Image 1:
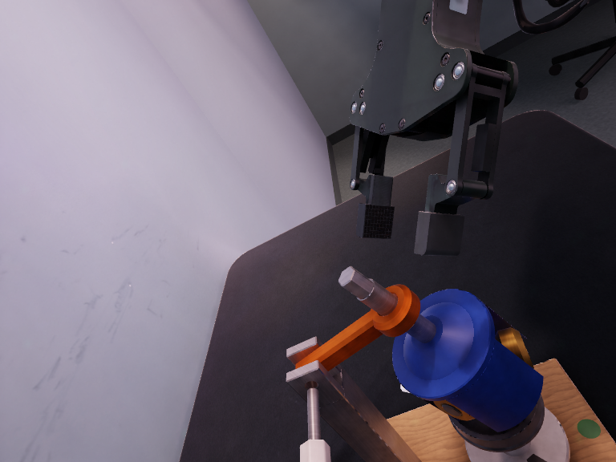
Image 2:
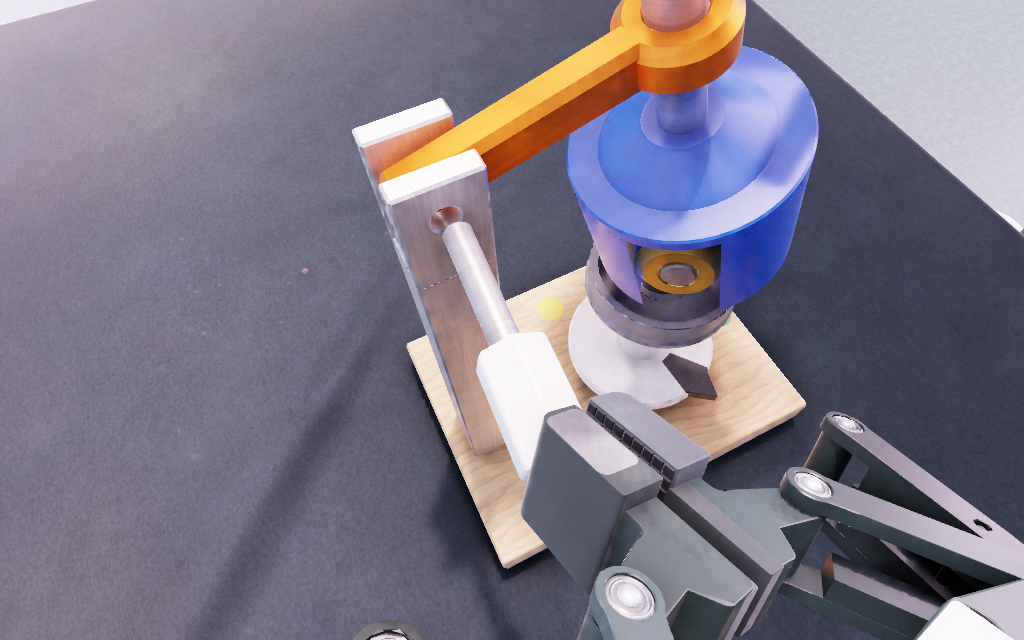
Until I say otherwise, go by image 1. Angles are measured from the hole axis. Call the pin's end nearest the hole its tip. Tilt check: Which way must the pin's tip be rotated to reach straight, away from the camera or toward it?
The tip must be rotated 5° away from the camera.
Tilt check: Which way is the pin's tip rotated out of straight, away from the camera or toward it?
The tip is rotated 5° toward the camera.
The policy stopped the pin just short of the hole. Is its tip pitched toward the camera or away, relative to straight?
Its tip is pitched toward the camera.
